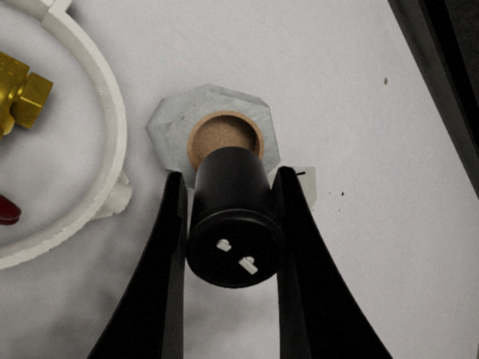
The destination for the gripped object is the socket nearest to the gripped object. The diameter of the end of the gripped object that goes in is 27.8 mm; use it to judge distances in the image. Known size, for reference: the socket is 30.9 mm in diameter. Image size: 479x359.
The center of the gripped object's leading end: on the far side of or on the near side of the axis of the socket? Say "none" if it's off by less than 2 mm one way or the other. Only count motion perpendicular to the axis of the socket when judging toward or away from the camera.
far side

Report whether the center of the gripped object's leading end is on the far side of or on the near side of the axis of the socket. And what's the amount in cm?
far side, 0.55 cm

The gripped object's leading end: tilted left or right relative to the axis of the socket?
right

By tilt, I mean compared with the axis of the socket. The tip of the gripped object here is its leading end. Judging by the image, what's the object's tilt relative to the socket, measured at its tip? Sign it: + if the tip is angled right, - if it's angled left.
4°

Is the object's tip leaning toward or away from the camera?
It's leaning toward the camera.

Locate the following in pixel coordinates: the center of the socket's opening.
(226, 149)

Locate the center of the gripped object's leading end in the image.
(231, 176)

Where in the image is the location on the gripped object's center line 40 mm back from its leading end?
(235, 246)

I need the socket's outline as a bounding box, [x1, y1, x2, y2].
[191, 114, 259, 180]

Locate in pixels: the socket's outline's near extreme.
(219, 115)

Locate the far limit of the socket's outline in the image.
(232, 179)

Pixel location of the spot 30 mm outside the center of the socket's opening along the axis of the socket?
(231, 174)

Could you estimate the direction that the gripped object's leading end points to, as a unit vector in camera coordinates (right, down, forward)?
[-0.05, -0.52, 0.85]

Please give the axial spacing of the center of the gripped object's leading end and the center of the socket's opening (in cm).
1.85 cm

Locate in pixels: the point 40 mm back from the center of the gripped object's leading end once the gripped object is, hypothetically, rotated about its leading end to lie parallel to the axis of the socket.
(243, 231)

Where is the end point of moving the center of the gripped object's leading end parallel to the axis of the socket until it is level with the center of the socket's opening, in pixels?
(228, 160)

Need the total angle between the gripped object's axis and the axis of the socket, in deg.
8 degrees
